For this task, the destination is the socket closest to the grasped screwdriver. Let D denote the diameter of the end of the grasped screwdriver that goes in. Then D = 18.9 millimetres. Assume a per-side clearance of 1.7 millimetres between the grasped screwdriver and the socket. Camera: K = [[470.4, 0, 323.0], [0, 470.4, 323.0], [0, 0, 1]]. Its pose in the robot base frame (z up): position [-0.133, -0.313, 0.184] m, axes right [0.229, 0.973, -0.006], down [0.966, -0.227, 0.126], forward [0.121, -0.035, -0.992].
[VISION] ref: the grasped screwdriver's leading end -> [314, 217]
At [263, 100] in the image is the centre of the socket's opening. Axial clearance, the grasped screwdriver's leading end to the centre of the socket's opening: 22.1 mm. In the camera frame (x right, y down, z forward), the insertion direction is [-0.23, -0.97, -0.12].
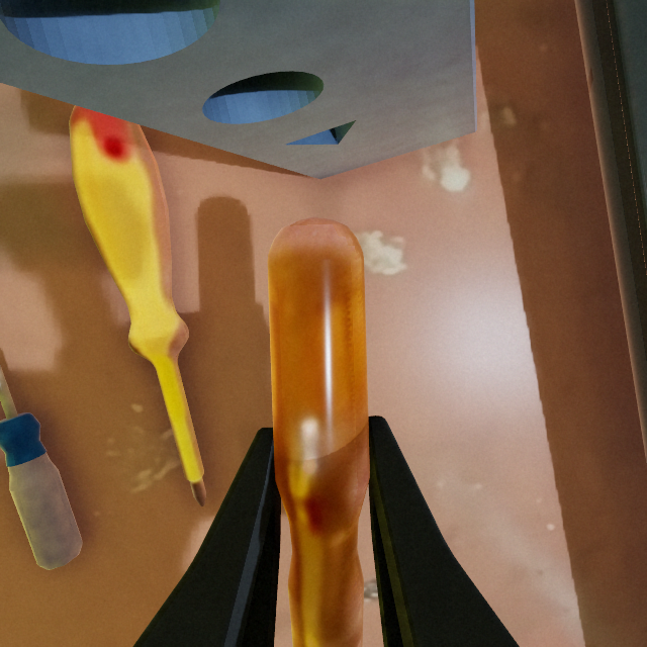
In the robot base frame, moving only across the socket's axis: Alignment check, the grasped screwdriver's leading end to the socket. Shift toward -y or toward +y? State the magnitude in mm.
4 mm -y
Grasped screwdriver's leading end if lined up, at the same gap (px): [292, 220]
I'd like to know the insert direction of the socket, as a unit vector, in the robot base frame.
[-1.00, 0.00, 0.00]
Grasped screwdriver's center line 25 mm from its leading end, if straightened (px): [343, 341]
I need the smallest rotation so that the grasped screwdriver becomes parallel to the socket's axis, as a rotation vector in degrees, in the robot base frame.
[0, 0, 11]
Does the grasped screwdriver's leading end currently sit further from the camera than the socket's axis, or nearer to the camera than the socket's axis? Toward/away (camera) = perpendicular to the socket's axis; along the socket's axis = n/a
Further
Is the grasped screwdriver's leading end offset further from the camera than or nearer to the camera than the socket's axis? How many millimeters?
3 mm further
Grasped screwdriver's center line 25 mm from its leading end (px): [318, 344]
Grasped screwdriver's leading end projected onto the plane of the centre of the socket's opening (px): [287, 100]
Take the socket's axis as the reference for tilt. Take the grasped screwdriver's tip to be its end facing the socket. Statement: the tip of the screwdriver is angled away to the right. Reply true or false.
true
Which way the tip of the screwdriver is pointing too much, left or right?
It points too much to the right.
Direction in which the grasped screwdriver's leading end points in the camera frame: [-0.03, -0.99, -0.12]
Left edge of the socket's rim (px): [203, 114]
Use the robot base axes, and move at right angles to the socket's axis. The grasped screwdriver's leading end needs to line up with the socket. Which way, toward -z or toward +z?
+z
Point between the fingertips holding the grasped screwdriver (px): [322, 436]
